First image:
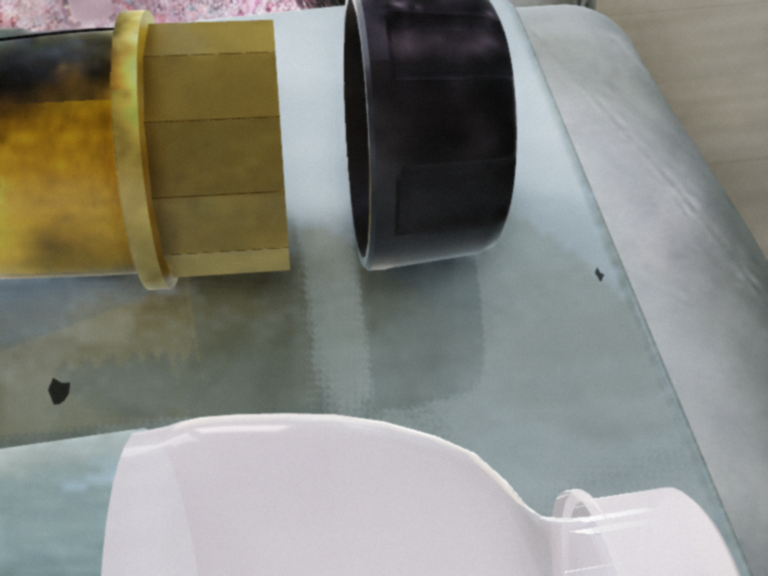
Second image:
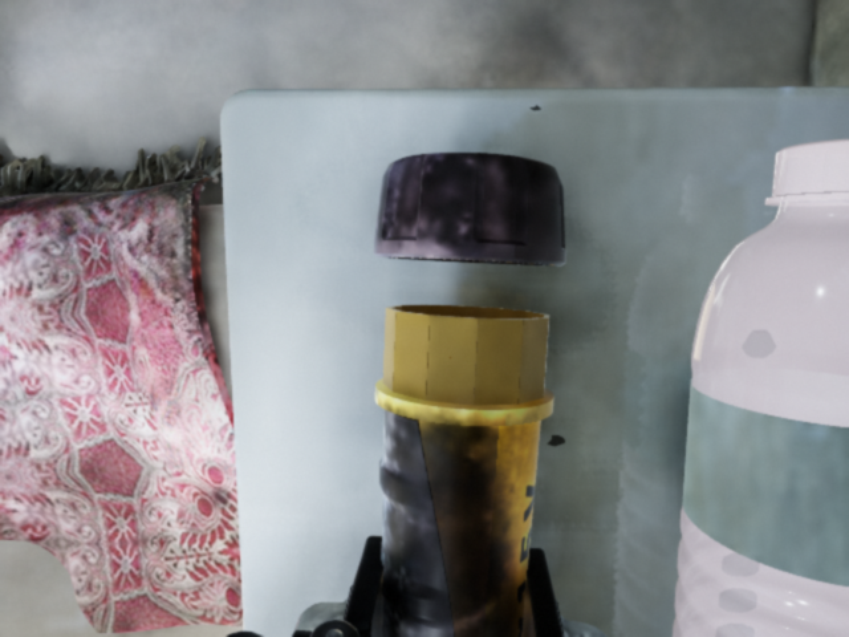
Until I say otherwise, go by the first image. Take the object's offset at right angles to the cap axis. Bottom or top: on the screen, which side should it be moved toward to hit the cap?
top

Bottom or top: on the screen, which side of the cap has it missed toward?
bottom

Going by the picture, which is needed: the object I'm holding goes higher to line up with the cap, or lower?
higher

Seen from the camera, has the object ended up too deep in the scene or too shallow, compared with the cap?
Too deep

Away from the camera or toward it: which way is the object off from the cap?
away
